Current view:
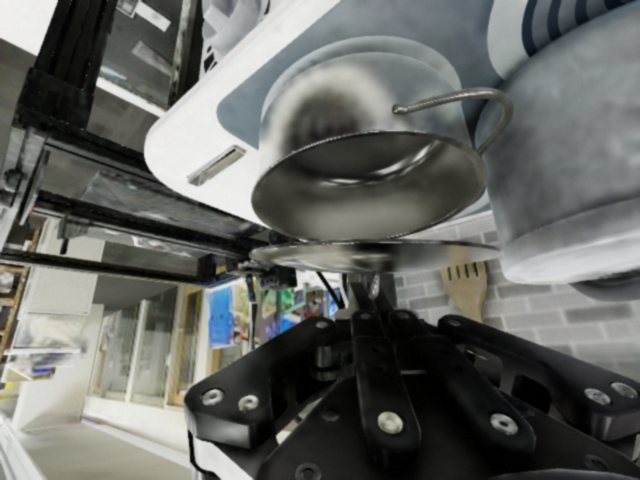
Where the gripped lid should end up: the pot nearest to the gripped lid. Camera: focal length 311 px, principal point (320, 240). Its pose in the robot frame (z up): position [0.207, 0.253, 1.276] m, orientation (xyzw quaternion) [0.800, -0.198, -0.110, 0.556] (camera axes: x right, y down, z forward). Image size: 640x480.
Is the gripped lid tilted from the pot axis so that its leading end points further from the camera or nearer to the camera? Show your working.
If it were straight, the gripped lid would be seen about 73° from end-on
It's seen about 84° from end-on
Its tail end leans 84 - 73 = 11° further from the camera, so its leading end points nearer to the camera
So: nearer

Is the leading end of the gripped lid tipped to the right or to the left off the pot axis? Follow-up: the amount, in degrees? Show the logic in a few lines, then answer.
Leading end at (367, 256)
10 mm back along its center line: (368, 276)
If it were straight, that would be at (369, 275)
The difference has a component of 1.7 px to the left
At about 1.99 px/mm, that's 1.7 / 1.99 = 0.9 mm
Its tail end leans asin(0.9 / 10) = 5° that way, so its leading end points to the right
So: right, 5°

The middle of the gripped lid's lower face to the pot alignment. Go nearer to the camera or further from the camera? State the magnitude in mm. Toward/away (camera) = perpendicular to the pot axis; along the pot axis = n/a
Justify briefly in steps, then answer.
Leading end at (367, 256), pot at (364, 206)
Gap along the axis ≈ 28.5 mm
Pushed straight on, it lands at (362, 207)
Its miss has a component of 0.4 px further from the camera
Scale that way ≈ 0.81 px/mm
Offset = 0.4 / 0.81 = 0.5 mm
So: nearer, 0.5 mm

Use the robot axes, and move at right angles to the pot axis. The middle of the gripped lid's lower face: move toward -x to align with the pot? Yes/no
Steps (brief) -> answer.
Move to the right ≈ 0.8 mm, along [0.96, -0.27, 0.00]
Move further from the camera ≈ -0.5 mm, along [-0.27, -0.96, 0.00]
x: 0.8 × 0.96 + -0.5 × -0.27 = 0.9 mm
So: no

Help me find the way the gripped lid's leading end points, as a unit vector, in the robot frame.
[0.14, 0.17, -0.98]

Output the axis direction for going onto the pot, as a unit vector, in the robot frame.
[0.00, 0.00, -1.00]

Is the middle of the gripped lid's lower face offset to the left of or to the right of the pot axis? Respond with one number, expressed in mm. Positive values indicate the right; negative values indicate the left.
-0.8
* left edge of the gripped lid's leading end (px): (257, 257)
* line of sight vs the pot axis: 64°
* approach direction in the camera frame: [-0.04, -0.93, 0.36]
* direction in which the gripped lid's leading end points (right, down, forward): [0.01, -0.99, 0.15]
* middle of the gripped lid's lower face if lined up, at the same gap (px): (369, 256)
